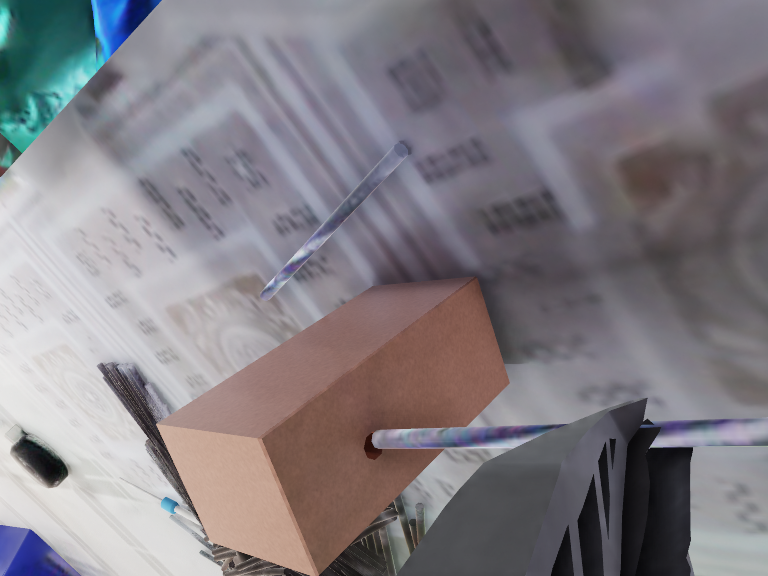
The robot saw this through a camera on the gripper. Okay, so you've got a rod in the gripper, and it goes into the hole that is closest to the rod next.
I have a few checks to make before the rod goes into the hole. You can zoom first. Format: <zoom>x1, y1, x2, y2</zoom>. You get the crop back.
<zoom>320, 350, 480, 510</zoom>
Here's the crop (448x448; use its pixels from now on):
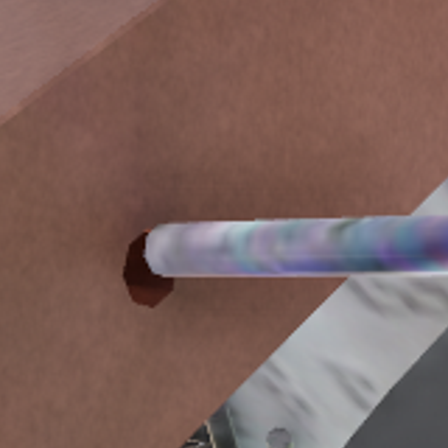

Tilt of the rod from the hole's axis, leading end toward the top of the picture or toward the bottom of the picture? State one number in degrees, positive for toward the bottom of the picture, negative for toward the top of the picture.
5

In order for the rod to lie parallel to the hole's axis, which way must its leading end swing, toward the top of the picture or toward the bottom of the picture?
up

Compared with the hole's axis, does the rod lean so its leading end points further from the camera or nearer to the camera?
further

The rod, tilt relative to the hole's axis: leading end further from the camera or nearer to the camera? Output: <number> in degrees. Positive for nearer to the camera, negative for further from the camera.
-2
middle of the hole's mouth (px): [150, 268]
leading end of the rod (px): [162, 250]
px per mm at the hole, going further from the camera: 7.6
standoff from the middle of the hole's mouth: 1.6 mm
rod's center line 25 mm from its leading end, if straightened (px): [380, 276]
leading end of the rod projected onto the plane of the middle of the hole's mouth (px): [150, 248]
